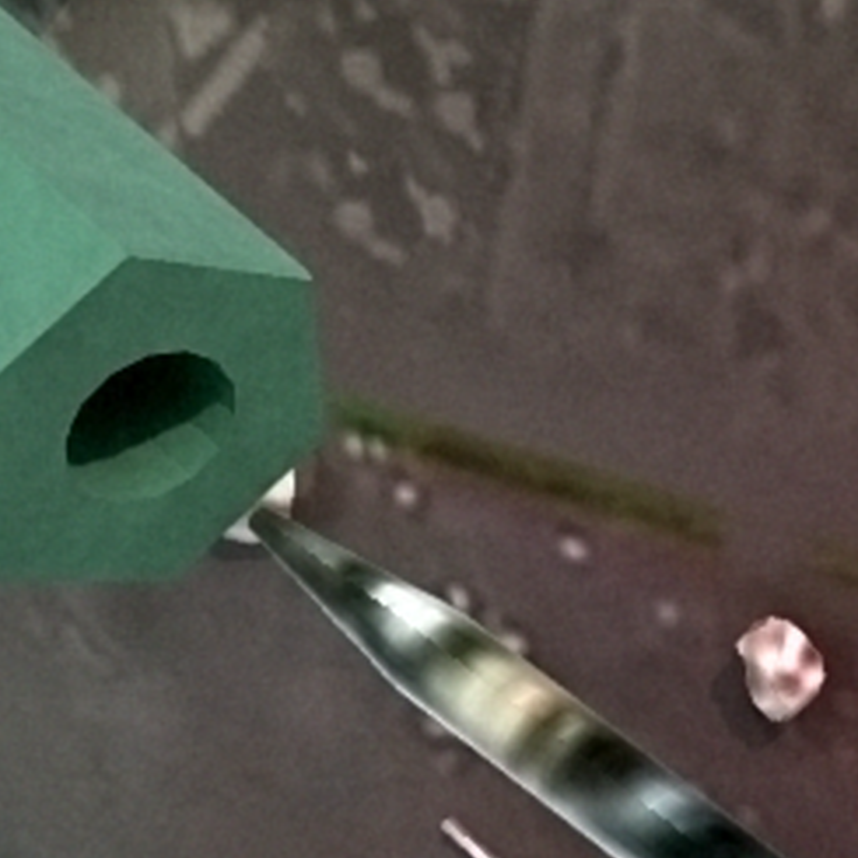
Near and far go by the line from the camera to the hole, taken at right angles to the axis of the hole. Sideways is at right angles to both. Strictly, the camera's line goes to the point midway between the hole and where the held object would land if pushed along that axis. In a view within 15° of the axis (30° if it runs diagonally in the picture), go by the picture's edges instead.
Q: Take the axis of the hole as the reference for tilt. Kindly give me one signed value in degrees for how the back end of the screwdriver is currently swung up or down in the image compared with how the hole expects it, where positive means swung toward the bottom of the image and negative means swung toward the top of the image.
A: -3.8°
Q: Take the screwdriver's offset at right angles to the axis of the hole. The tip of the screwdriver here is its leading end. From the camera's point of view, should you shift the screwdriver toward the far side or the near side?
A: The near side
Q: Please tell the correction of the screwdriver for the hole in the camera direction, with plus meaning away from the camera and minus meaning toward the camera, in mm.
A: -9.6 mm
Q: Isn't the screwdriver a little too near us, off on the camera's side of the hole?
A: No
